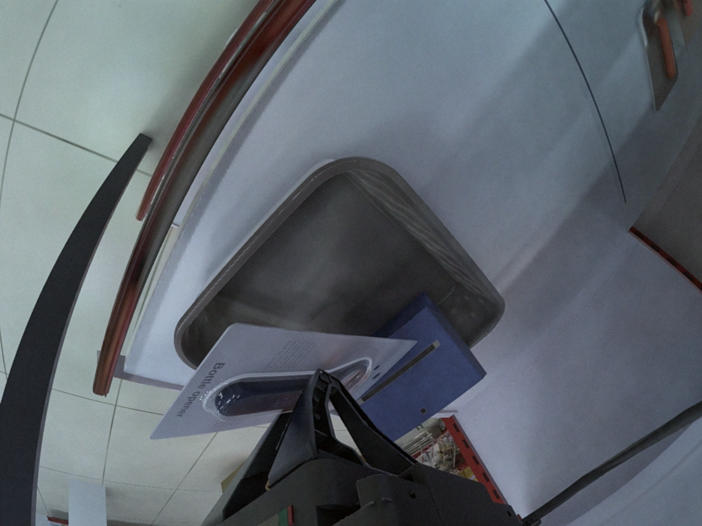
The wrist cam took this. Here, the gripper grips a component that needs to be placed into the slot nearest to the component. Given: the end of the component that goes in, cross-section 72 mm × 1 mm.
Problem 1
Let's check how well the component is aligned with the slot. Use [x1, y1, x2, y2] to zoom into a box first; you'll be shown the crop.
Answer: [110, 166, 470, 526]
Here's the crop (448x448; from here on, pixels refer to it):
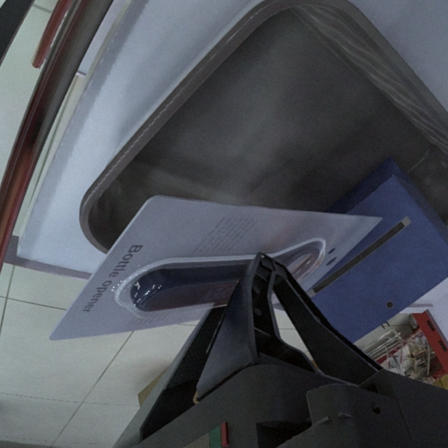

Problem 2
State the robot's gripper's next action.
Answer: Swing the component's back end 4.2° towards the camera, pivoting on its leading end. Twist it 5.5° clockwise, as seen from its back end. Shift the component 2 mm down in the image. Then push it straight in.

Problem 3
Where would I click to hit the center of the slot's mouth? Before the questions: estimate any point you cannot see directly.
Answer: [357, 259]

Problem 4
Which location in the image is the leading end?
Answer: [339, 259]

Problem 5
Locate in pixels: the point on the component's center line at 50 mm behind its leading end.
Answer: [296, 266]

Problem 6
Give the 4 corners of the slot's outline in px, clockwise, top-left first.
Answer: [312, 288], [401, 221], [405, 226], [315, 294]

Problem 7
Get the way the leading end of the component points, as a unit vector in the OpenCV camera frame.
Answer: [0.49, 0.22, 0.84]

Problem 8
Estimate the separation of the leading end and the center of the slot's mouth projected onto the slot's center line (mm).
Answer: 32 mm

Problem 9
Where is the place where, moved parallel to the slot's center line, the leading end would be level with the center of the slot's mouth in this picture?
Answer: [356, 256]

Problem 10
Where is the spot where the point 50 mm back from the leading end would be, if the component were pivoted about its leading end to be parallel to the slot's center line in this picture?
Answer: [303, 266]
